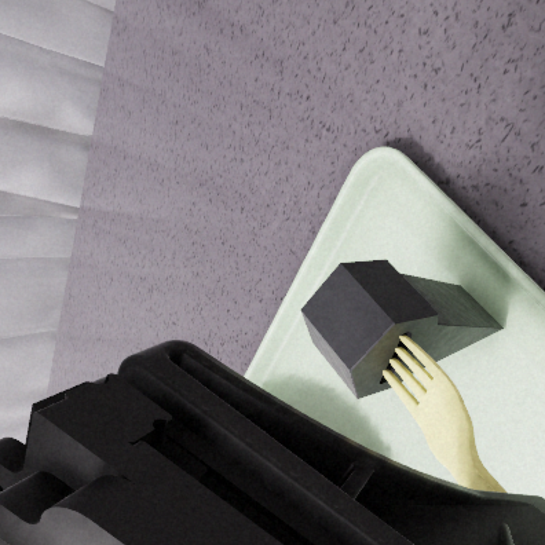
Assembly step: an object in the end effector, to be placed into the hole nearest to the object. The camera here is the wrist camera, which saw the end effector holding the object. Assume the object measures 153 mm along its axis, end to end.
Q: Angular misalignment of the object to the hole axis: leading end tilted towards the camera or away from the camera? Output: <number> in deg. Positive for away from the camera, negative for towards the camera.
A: 0

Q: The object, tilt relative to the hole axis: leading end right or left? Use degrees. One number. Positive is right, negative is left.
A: 0

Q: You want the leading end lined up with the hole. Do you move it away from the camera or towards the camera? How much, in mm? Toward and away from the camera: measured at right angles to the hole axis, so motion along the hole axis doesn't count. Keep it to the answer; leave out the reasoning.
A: Away, 7 mm

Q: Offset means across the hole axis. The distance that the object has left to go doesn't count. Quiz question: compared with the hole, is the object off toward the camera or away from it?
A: Toward it

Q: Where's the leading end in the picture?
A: (393, 353)

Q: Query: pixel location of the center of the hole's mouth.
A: (397, 358)

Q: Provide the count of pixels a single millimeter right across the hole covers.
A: 2.5

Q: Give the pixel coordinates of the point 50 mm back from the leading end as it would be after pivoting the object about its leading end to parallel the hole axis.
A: (479, 452)

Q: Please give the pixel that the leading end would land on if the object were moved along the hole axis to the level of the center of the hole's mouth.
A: (392, 352)
